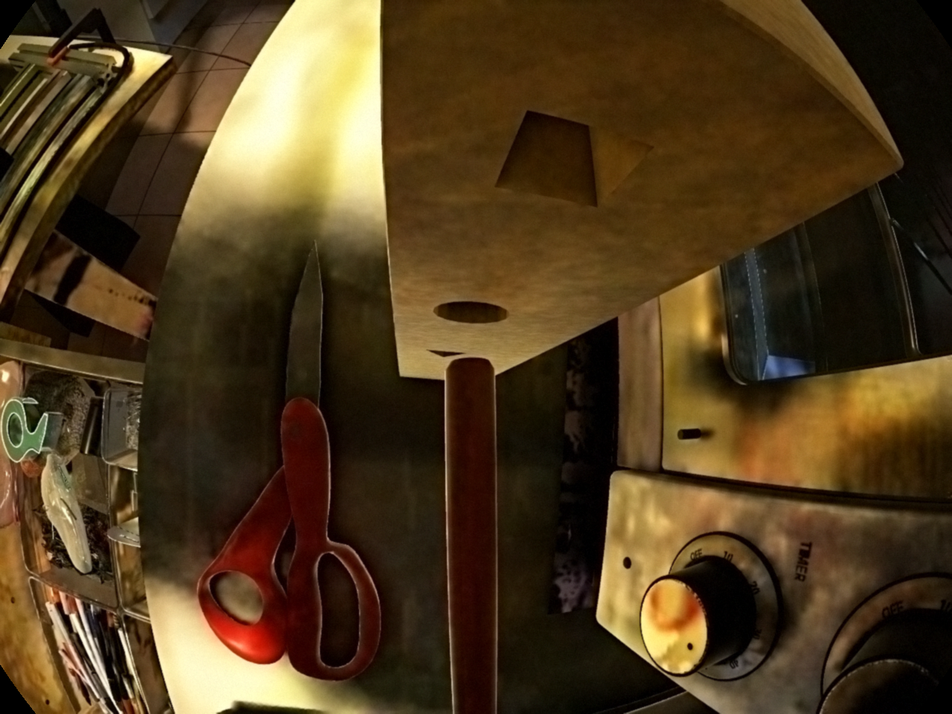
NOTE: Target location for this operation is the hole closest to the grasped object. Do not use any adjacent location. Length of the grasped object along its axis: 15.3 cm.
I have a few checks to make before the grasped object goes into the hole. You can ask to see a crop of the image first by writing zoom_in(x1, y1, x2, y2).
zoom_in(270, 230, 610, 570)
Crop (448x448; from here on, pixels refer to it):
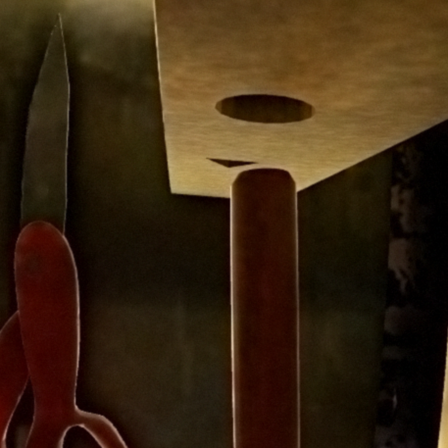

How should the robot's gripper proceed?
Tilt the grasped object's back end 4° left, pivoting on its leading end. Move the grasped object 9 mm toward the camera. Then push it straight in.
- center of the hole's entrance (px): (265, 110)
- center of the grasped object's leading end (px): (263, 172)
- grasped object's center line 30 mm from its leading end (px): (266, 395)
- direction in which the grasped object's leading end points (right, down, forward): [-0.01, -0.98, 0.19]
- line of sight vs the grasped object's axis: 80°
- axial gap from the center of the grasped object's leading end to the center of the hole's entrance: 6 mm
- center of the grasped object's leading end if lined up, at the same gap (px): (262, 160)
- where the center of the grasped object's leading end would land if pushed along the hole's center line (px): (266, 128)
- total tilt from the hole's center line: 4°
